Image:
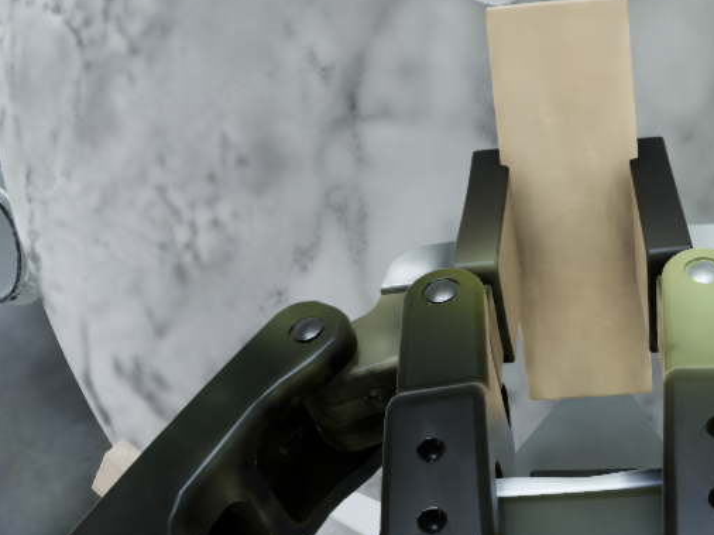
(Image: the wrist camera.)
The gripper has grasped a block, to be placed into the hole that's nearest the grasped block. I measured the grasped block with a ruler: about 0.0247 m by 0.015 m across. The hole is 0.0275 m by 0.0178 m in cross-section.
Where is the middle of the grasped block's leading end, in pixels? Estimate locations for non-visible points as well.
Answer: (591, 380)
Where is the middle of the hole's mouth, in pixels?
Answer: (586, 490)
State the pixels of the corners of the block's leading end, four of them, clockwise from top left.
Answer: (534, 368), (648, 360), (652, 393), (529, 402)
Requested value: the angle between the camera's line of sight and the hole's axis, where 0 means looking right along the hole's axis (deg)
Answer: 57
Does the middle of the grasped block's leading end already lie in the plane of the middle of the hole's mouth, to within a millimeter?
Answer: No
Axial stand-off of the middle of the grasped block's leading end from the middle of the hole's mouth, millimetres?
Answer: 27.0 mm
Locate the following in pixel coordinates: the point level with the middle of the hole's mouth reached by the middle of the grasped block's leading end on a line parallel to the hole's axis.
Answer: (598, 490)
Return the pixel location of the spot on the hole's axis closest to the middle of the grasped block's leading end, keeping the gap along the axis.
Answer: (578, 381)
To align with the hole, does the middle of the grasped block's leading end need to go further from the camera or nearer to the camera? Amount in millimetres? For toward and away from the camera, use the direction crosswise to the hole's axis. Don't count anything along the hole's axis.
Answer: 0.3 mm further
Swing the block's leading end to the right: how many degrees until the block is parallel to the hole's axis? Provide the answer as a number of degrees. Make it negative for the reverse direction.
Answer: -1
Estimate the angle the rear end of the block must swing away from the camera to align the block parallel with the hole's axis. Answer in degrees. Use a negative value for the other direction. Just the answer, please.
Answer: 3
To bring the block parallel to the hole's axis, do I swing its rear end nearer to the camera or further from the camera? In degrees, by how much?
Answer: 3 degrees further
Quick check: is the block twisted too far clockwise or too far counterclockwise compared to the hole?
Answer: counterclockwise
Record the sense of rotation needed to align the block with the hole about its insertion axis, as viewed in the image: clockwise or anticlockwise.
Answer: clockwise
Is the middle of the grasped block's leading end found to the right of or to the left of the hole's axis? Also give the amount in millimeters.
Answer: 2.7 mm right
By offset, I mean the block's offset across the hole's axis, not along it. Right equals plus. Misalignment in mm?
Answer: 2.7 mm
